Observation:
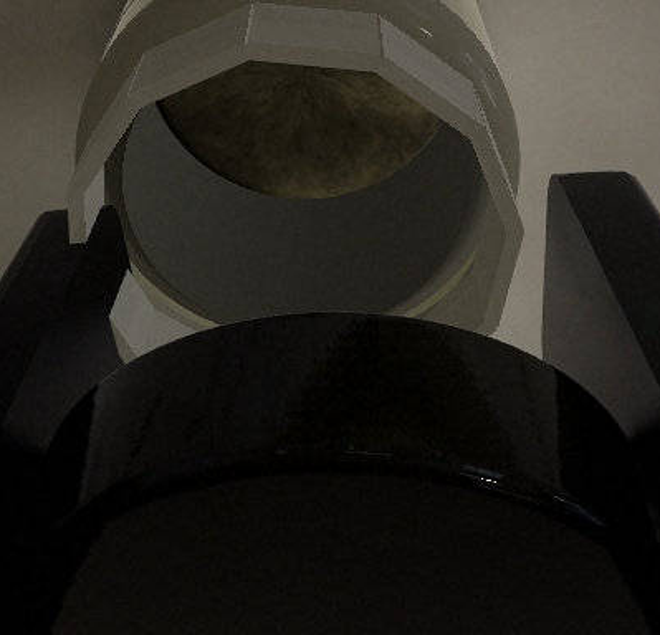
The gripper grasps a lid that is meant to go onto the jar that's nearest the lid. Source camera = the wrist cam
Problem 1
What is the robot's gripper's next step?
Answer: Tilt the lid's rear end 6° towards the camera, pivoting on its leading end. Shift the lid 4.1 mm left and 11.1 mm towards the camera. Then slide it straight on.
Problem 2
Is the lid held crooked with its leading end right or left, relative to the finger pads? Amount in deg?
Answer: 0°
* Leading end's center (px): (336, 524)
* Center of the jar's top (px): (290, 261)
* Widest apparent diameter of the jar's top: 454 px
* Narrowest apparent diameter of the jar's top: 381 px
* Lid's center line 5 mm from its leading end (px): (335, 582)
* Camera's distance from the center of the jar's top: 8.3 cm
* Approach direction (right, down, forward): [0.04, -0.60, 0.80]
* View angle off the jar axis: 33°
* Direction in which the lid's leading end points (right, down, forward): [0.05, -0.68, 0.73]
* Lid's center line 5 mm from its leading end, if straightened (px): (336, 578)
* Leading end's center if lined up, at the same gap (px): (281, 414)
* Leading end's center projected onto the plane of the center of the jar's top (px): (334, 363)
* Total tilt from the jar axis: 6°
